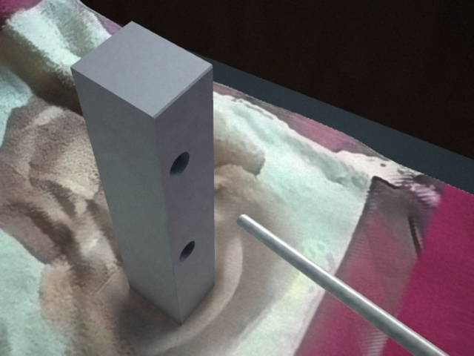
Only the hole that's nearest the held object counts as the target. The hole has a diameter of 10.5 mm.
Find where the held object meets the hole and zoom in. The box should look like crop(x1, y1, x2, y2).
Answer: crop(110, 70, 330, 290)
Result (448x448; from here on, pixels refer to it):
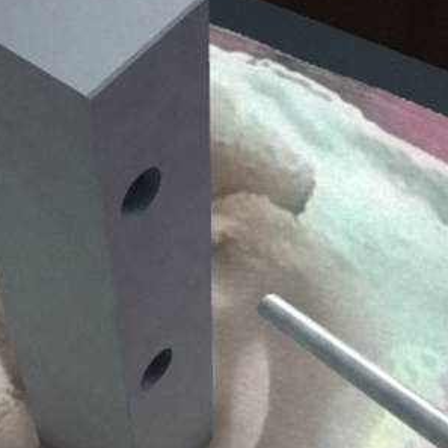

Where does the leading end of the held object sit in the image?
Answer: (263, 302)

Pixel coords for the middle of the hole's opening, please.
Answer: (141, 194)

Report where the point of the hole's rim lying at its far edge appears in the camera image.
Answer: (152, 201)

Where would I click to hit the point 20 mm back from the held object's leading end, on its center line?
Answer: (358, 370)

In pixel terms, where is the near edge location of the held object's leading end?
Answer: (260, 300)

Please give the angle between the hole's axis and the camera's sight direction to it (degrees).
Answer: 65

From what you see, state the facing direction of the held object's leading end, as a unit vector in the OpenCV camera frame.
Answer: [-0.79, -0.55, 0.28]

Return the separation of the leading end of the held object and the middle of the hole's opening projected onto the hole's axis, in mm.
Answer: 26

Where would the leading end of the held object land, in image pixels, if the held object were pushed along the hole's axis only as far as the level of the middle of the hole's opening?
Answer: (144, 226)

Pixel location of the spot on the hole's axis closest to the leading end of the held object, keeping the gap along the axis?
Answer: (264, 272)

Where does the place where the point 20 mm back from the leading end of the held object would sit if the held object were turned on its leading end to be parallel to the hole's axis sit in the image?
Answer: (361, 365)

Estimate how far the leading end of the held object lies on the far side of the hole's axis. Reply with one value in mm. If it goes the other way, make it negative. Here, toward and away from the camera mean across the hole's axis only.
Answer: 8

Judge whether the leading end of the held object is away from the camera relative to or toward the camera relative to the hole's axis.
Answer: away

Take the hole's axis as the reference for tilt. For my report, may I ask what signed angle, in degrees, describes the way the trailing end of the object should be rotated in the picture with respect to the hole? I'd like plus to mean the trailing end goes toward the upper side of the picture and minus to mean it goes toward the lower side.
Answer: +3°

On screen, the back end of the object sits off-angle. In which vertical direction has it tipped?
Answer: Down

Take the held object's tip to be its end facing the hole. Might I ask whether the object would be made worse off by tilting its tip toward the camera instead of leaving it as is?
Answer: Yes

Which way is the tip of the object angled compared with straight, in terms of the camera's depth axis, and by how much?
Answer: Toward the camera, 4°
